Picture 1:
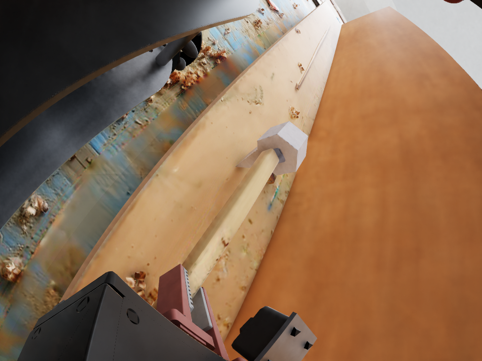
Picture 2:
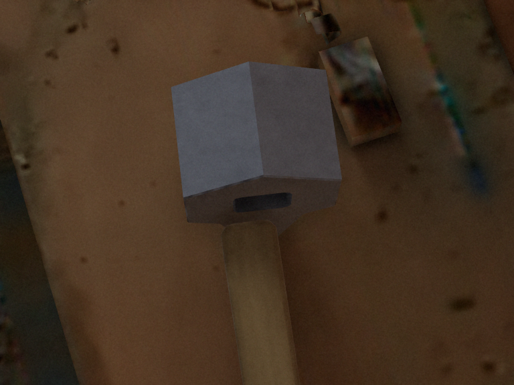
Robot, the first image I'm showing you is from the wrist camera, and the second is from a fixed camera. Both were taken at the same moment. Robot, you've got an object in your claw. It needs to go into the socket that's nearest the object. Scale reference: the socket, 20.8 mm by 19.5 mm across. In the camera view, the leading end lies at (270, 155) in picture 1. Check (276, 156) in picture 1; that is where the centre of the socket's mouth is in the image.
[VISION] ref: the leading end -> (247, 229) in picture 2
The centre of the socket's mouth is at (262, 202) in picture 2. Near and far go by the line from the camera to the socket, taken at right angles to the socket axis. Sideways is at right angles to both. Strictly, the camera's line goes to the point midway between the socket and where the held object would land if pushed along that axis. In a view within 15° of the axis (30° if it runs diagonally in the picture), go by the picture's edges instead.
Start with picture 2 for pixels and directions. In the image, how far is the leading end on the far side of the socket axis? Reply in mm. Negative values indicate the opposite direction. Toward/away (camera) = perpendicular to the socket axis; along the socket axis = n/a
0
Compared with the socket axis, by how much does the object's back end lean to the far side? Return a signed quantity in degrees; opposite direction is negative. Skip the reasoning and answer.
-7
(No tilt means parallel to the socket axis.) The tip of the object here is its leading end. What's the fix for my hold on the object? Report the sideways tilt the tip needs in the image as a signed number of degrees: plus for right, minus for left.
2°
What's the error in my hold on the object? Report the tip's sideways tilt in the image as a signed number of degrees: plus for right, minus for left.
-2°
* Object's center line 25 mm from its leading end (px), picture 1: (264, 166)
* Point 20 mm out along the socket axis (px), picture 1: (269, 164)
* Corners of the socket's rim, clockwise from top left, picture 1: (266, 150), (279, 147), (286, 161), (274, 164)
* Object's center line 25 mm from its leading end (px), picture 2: (258, 296)
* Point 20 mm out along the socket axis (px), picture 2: (269, 257)
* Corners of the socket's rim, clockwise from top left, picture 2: (232, 198), (292, 191), (290, 206), (233, 213)
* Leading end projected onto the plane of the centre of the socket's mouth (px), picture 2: (244, 205)
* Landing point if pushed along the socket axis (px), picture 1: (273, 152)
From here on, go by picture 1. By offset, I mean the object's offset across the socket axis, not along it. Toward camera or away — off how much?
2 mm toward the camera.
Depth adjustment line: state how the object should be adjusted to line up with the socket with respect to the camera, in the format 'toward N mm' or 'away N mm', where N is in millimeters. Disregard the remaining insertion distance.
away 2 mm
